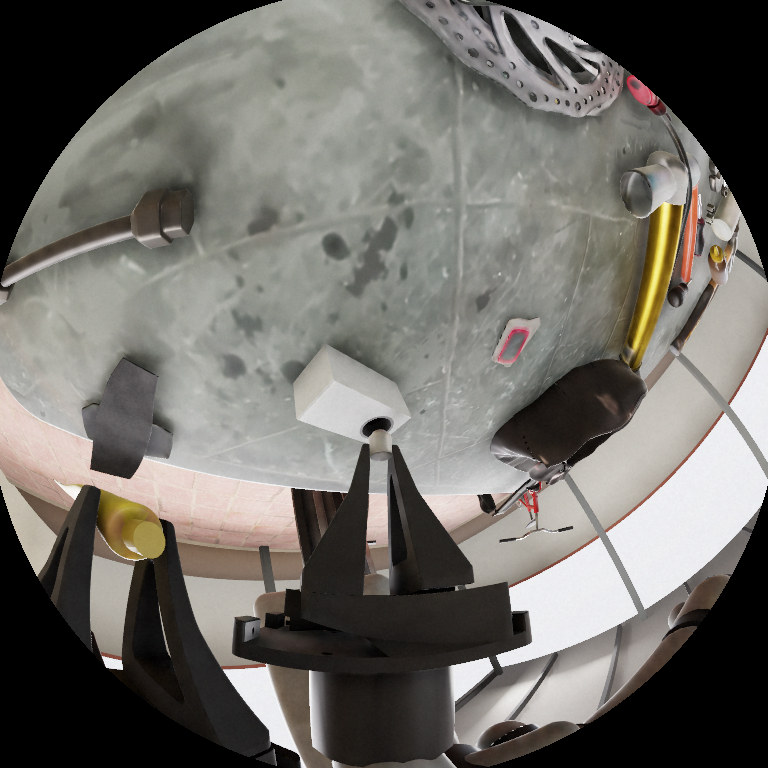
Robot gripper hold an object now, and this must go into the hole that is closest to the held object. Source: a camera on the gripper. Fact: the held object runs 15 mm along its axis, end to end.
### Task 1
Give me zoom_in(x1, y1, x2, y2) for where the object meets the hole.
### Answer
zoom_in(310, 380, 410, 480)
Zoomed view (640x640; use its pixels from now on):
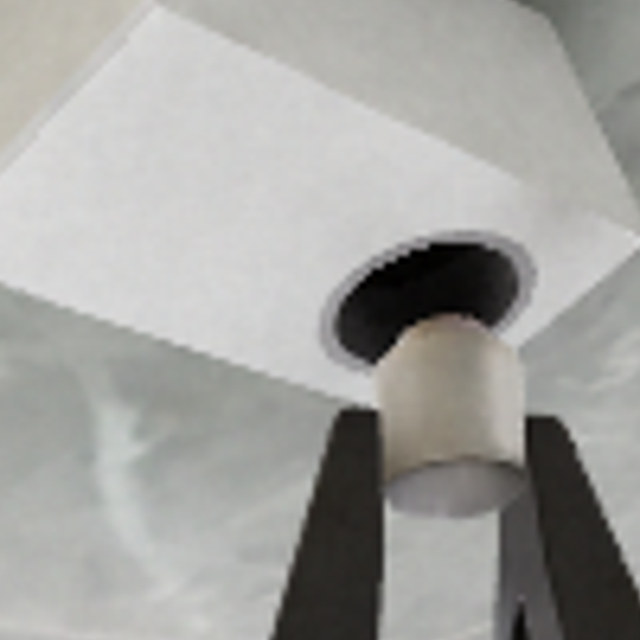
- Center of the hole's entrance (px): [428, 306]
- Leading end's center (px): [443, 338]
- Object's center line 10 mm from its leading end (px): [454, 443]
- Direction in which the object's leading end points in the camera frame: [-0.10, -0.74, 0.67]
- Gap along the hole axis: 3.9 mm
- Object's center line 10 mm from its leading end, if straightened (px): [478, 435]
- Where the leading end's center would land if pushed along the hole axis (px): [430, 303]
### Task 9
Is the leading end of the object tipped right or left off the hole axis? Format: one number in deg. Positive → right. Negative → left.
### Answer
12
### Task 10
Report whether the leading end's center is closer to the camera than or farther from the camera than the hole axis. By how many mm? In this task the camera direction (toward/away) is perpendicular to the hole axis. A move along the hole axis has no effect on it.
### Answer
0.4 mm closer
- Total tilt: 12 degrees
